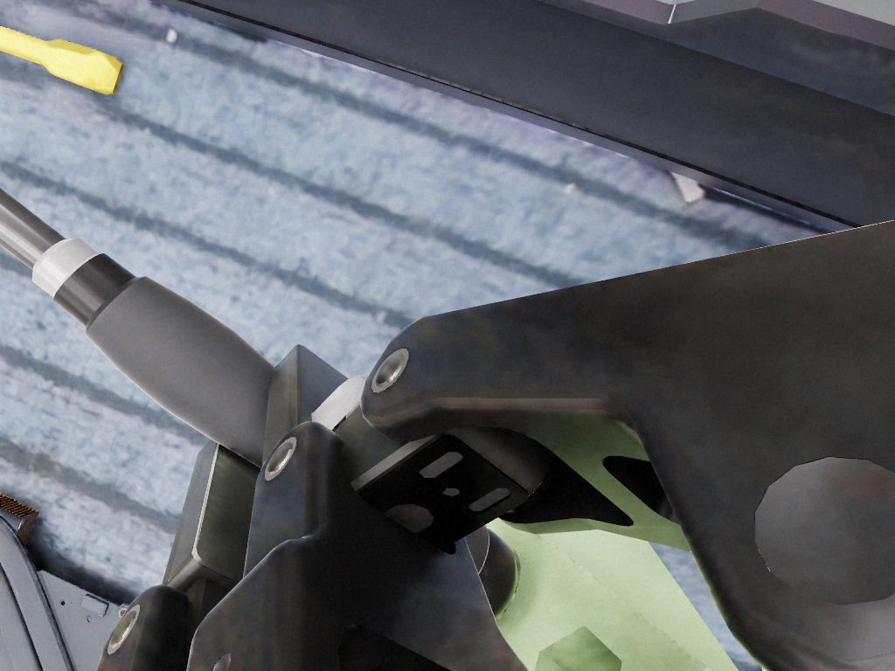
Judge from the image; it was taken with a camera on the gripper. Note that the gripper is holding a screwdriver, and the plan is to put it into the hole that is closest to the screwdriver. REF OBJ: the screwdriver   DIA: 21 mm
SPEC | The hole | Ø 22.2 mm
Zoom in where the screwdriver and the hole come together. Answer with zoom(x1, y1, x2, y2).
zoom(430, 461, 640, 671)
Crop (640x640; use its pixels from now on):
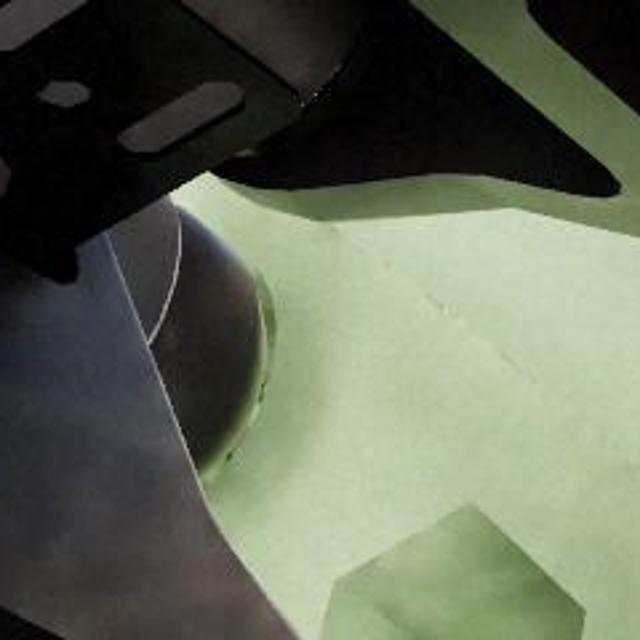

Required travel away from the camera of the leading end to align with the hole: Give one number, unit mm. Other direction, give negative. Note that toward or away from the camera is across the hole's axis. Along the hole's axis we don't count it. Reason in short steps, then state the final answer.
Leading end at [201, 405], hole at [167, 382]
Gap along the axis ≈ 2.0 mm
Pushed straight in, it lands at [219, 419]
Its miss has a component of 64.2 px toward the camera
Scale that way ≈ 8.32 px/mm
Offset = 64.2 / 8.32 = 7.7 mm
So: 7.7

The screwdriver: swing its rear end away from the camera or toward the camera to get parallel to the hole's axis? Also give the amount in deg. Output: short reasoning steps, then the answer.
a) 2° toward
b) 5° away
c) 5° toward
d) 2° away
If it were straight, the screwdriver would be seen about 53° from end-on
It's seen about 55° from end-on
Its rear end leans 55 - 53 = 2° away from the camera, so its leading end points toward the camera
So: a
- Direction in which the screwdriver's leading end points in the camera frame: [0.71, 0.65, 0.27]
